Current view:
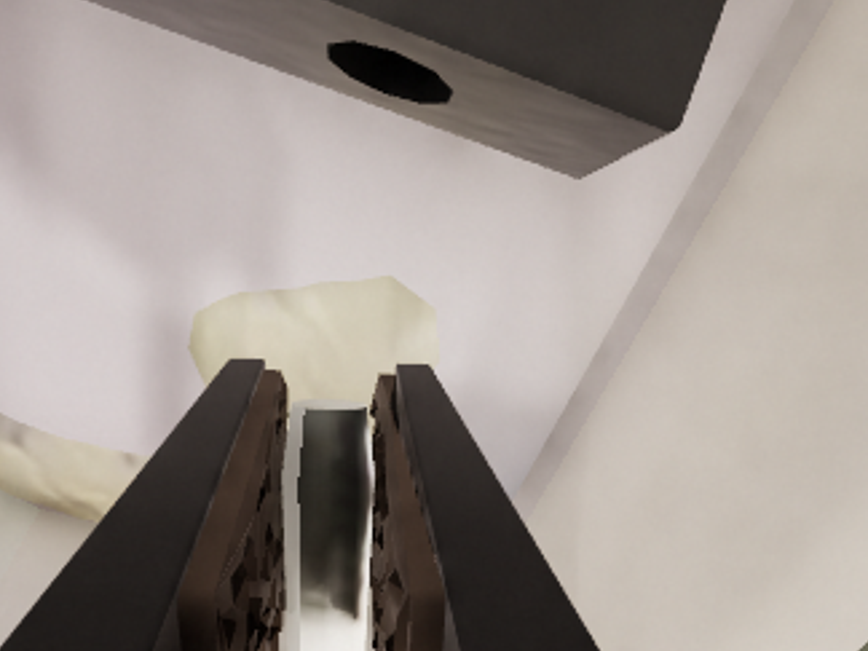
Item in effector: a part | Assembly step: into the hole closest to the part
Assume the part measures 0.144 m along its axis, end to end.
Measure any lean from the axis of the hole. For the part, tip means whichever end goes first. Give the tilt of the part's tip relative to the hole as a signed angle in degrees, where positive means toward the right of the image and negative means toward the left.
-14°
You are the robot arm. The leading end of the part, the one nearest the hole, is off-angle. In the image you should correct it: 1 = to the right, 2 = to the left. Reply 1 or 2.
1
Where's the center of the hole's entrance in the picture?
(390,75)
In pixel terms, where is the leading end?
(329,403)
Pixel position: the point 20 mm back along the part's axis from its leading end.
(326,584)
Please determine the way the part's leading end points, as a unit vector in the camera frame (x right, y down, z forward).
[0.04, -0.96, -0.26]
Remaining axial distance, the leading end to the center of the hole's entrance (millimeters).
30.1 mm
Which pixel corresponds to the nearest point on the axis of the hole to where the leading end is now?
(304,399)
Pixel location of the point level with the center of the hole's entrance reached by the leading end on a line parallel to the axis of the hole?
(415,91)
